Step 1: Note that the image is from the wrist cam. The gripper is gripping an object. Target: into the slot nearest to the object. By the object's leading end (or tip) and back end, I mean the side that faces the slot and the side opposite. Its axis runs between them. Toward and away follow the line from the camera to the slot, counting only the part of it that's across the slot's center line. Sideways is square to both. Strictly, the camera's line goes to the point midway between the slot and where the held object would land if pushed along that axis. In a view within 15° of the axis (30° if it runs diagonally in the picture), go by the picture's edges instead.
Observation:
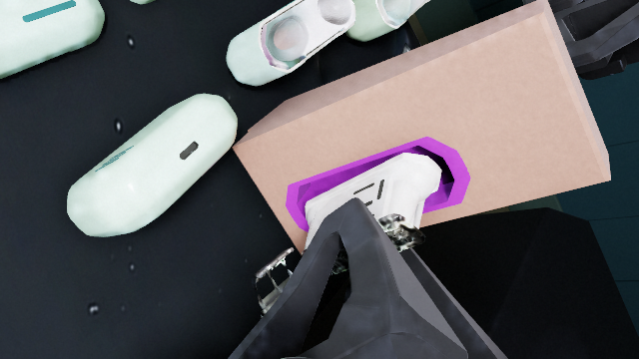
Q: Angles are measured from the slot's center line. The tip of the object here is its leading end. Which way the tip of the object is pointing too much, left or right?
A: It points too much to the left.

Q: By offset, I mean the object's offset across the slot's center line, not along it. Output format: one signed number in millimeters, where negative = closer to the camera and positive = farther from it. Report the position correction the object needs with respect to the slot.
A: 3.2

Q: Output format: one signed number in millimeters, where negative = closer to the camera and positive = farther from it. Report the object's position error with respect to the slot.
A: -3.2

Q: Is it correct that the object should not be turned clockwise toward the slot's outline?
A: No

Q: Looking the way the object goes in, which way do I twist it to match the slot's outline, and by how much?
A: Clockwise, 9.7°

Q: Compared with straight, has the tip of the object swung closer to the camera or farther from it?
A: closer

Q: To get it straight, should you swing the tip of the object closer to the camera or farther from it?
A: farther

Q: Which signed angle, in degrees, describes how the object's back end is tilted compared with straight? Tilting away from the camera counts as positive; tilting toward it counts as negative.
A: +11.6°
